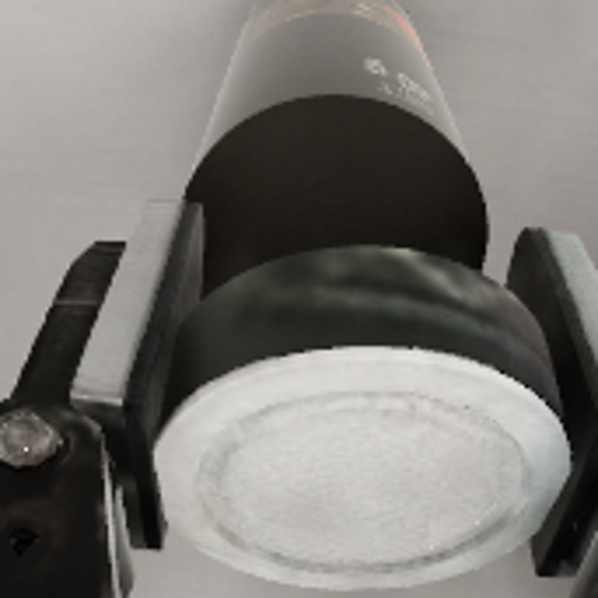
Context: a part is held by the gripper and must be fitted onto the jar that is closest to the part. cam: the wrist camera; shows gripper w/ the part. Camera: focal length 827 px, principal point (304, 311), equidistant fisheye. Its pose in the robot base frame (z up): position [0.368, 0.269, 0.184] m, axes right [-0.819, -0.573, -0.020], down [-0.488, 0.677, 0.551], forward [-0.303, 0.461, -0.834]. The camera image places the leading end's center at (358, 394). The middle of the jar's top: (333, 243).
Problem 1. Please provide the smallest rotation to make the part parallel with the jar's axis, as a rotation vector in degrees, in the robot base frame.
[9, 6, 0]

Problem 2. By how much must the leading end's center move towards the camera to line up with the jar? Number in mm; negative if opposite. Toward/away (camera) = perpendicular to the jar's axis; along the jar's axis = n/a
3.5

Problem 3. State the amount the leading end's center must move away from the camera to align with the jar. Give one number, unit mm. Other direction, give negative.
-3.5

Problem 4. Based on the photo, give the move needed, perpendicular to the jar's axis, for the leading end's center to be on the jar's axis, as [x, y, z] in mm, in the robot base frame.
[3.9, -1.4, 0.0]

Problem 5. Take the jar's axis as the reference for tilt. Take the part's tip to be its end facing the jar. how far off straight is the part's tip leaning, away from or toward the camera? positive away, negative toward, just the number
-11°

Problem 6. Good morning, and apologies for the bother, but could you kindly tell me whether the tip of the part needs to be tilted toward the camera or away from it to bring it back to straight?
Away

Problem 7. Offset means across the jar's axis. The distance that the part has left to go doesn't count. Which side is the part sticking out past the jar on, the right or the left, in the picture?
right

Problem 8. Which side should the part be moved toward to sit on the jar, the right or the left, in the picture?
left

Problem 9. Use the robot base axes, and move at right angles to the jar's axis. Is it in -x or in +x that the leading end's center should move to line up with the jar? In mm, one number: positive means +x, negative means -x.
3.9
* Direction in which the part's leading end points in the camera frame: [0.02, -0.71, 0.71]
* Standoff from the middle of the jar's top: 26.3 mm
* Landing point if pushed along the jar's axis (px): (351, 266)
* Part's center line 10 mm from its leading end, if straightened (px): (361, 460)
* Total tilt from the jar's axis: 11°
